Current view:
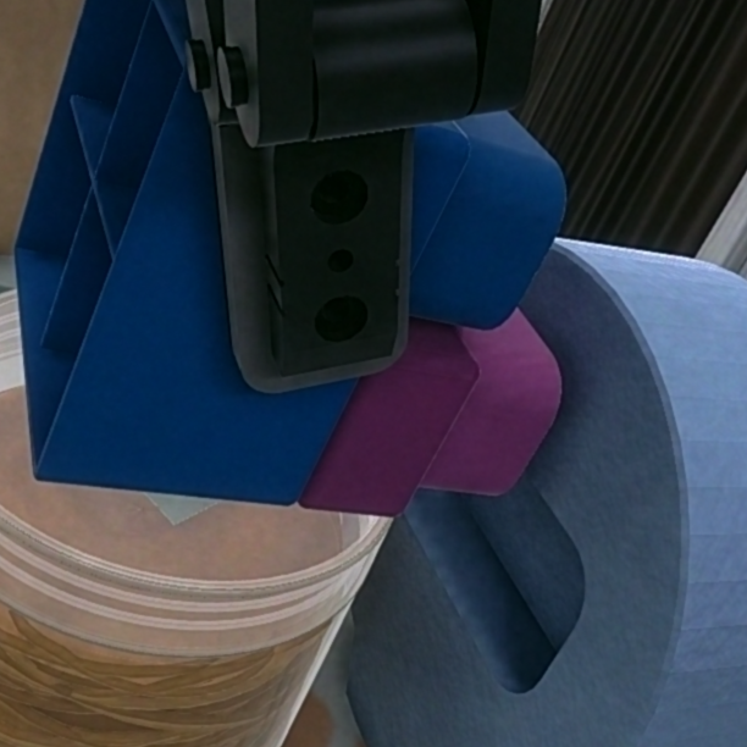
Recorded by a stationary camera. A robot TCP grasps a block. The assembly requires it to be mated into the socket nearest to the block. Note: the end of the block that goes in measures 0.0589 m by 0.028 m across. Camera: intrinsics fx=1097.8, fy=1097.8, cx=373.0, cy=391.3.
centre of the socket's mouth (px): (474, 518)
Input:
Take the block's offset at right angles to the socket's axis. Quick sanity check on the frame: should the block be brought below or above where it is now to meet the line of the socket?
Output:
Below
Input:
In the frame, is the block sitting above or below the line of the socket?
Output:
Above
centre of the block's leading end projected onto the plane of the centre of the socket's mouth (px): (490, 350)
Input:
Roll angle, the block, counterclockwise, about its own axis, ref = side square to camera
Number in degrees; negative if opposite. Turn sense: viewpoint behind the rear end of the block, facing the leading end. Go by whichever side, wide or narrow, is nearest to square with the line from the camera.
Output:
-29
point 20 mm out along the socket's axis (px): (380, 518)
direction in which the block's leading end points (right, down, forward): [0.86, 0.15, 0.49]
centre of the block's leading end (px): (467, 348)
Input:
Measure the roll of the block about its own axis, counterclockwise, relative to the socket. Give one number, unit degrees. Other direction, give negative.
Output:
1
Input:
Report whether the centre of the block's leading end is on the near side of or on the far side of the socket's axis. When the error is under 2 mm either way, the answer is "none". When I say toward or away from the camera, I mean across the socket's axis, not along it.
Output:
near side
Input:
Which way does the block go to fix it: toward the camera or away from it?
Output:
Away from the camera, 3.3 mm.
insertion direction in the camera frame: [0.87, 0.05, 0.50]
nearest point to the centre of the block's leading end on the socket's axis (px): (451, 518)
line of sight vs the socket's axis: 55 deg
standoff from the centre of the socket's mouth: 5.0 mm
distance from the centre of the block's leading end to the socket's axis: 30.9 mm
